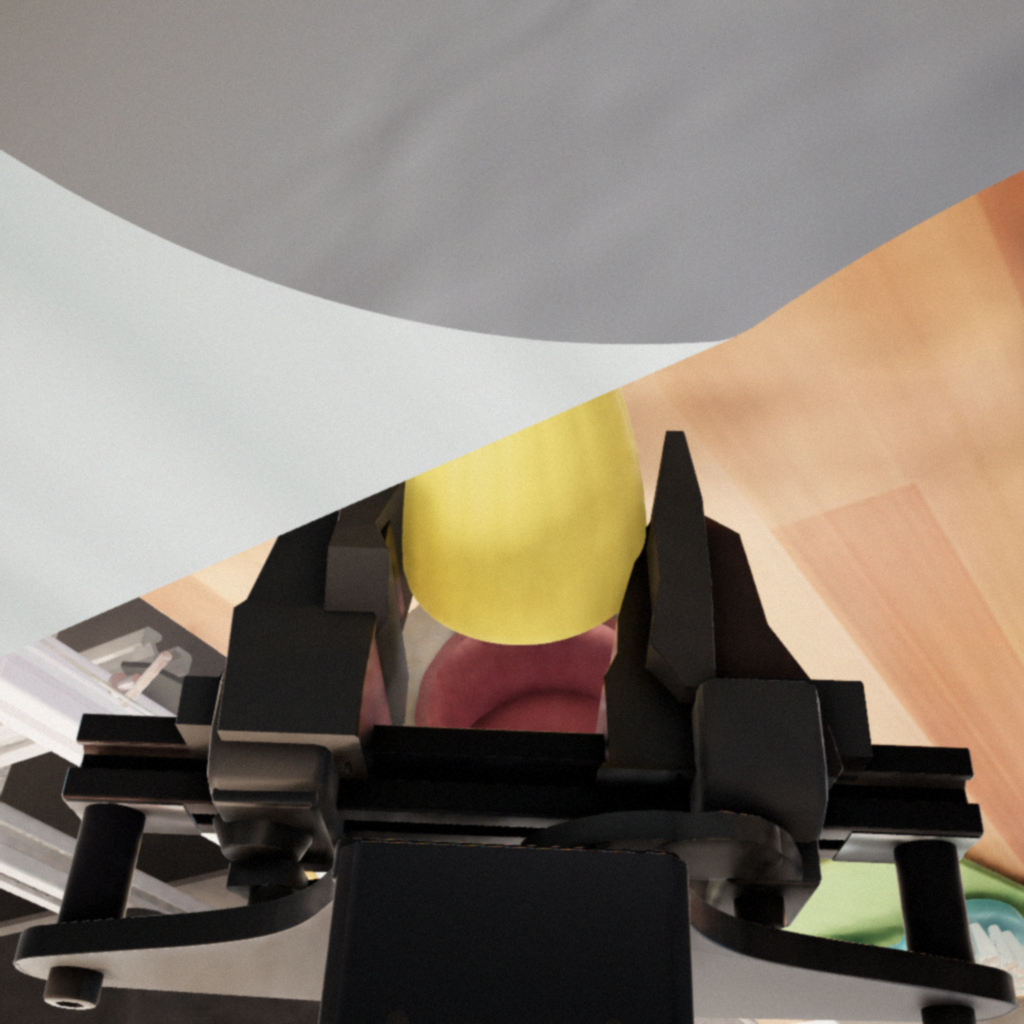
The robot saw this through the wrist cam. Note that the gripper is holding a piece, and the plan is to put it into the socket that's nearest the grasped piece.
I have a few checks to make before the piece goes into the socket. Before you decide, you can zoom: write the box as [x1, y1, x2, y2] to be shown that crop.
[170, 380, 780, 990]
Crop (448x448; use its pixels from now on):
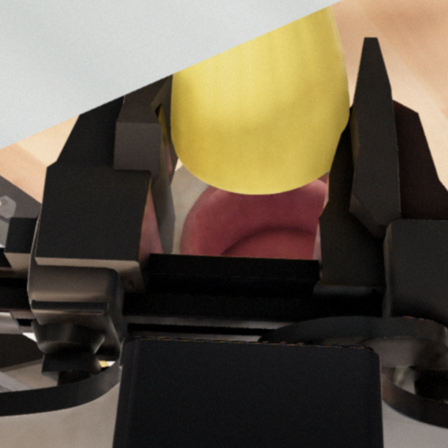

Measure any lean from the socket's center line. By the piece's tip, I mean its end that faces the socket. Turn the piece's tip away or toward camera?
away

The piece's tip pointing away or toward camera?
toward

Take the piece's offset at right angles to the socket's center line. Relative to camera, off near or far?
Far

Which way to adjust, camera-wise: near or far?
Near.

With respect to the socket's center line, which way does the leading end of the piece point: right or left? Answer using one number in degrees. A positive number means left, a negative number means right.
1.4

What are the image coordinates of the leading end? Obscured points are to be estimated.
(261, 137)

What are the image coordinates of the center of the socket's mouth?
(273, 239)

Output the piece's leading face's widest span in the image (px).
172 px

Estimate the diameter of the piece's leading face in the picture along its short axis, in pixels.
118 px

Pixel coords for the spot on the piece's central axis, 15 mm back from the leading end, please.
(257, 70)

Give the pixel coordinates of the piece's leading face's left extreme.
(175, 144)

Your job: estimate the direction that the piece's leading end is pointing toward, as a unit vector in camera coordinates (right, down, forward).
[0.06, 0.76, 0.65]

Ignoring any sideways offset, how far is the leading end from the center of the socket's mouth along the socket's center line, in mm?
28.6 mm

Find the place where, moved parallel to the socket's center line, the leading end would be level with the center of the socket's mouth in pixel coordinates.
(270, 222)

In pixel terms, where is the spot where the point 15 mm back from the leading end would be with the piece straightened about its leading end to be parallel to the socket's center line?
(255, 81)

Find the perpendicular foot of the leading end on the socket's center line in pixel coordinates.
(265, 154)
